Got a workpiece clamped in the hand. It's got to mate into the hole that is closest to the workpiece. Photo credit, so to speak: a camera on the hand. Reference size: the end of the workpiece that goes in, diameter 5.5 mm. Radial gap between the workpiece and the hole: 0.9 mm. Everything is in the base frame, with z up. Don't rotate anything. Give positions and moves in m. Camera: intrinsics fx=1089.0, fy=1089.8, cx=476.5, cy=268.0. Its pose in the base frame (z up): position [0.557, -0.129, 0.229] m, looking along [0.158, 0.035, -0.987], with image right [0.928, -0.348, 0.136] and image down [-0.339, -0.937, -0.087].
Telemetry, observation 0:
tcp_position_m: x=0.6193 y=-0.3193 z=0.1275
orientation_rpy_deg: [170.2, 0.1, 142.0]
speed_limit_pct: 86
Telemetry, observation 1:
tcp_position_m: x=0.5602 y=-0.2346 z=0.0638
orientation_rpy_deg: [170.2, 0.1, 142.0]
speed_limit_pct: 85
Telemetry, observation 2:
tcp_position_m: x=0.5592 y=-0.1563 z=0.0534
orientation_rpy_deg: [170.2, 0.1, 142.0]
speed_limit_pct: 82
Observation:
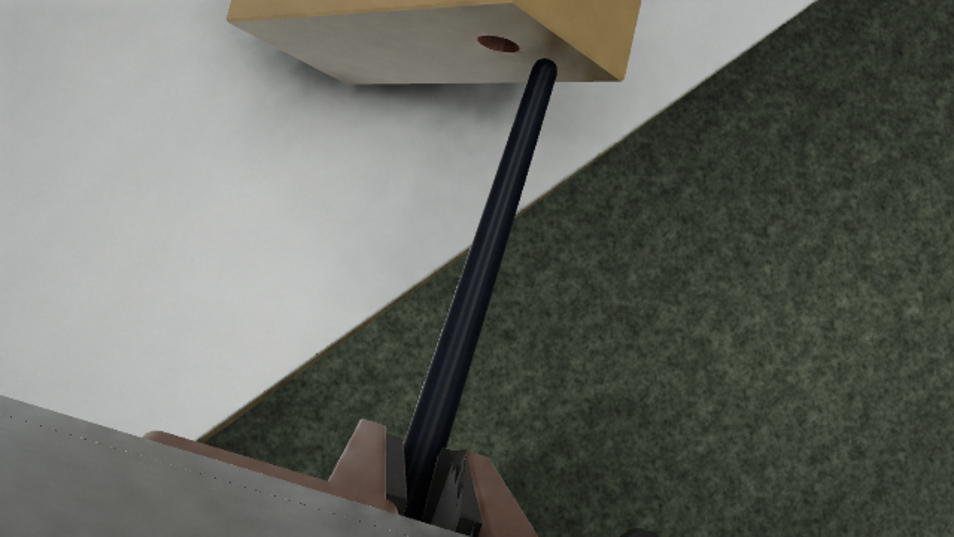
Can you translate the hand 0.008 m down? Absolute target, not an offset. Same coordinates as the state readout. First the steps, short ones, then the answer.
Now at x=0.5592 y=-0.1563 z=0.0534
Move by x=0.0000 y=0.0000 z=-0.0080
x: 0.5592 + 0.0000 = 0.5592
y: -0.1563 + 0.0000 = -0.1563
z: 0.0534 - 0.0080 = 0.0454
Answer: x=0.5592 y=-0.1563 z=0.0454
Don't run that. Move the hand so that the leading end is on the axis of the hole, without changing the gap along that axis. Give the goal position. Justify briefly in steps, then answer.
Now at x=0.5592 y=-0.1563 z=0.0534
Move by x=-0.0072 y=0.0048 z=-0.0013
x: 0.5592 - 0.0072 = 0.5520
y: -0.1563 + 0.0048 = -0.1515
z: 0.0534 - 0.0013 = 0.0521
Answer: x=0.5520 y=-0.1515 z=0.0521
